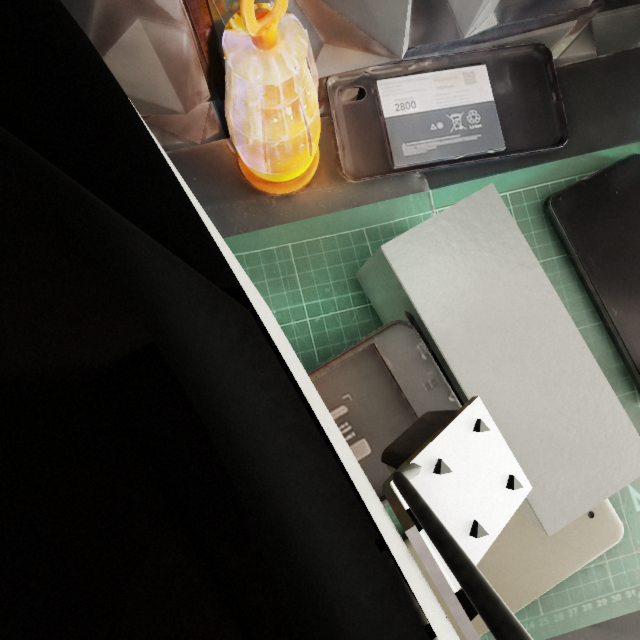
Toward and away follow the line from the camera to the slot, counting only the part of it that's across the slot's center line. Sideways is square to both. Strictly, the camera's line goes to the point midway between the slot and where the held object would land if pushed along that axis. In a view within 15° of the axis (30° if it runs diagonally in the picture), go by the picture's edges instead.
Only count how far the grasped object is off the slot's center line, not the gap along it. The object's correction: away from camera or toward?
Away from the camera.

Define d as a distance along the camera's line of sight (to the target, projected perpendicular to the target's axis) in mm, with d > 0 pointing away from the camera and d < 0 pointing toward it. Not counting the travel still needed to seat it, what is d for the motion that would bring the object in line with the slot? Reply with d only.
5.2
